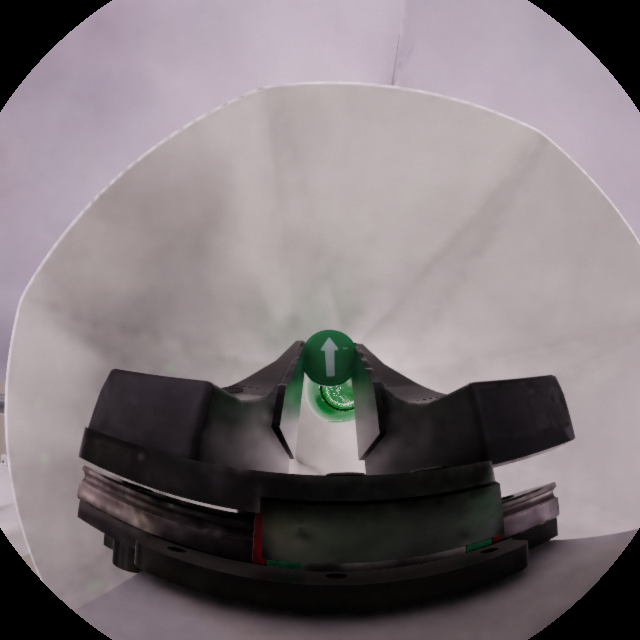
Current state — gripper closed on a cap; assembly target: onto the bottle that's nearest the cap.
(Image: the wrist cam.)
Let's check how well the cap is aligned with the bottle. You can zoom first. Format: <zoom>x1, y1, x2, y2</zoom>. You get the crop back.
<zoom>260, 280, 430, 450</zoom>
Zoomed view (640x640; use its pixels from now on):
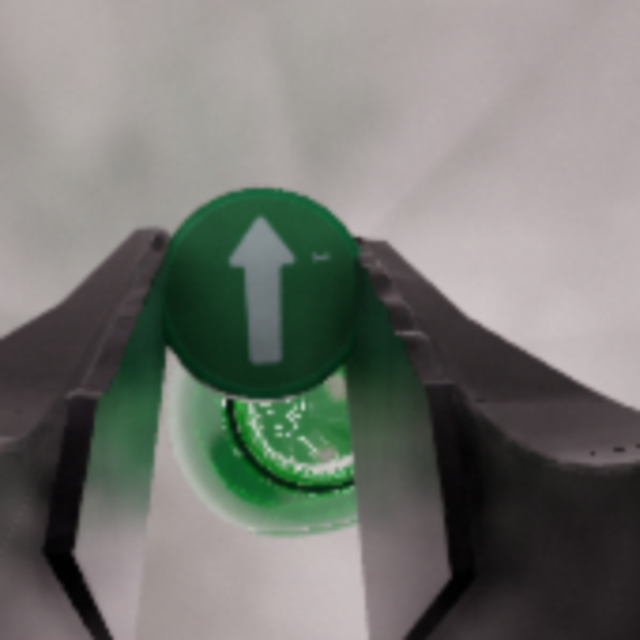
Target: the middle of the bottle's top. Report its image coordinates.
[322, 400]
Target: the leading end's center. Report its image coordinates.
[260, 301]
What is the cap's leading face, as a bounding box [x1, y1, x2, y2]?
[159, 202, 361, 403]
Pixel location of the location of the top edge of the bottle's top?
[321, 321]
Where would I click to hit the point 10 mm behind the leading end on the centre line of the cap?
[262, 293]
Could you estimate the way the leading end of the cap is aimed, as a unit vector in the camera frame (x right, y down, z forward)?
[0.01, 0.26, 0.97]
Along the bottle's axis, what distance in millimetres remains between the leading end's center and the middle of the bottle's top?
Hard to tell from nearly end-on: roughly 2 to 18 mm. A side view would settle it.
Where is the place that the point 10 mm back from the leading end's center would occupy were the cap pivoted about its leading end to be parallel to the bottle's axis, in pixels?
[261, 292]
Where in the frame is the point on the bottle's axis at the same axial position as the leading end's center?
[328, 399]
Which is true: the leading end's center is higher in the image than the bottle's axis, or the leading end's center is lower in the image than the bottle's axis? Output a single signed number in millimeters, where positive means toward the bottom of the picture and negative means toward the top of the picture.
-14
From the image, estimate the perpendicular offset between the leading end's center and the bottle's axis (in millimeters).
17
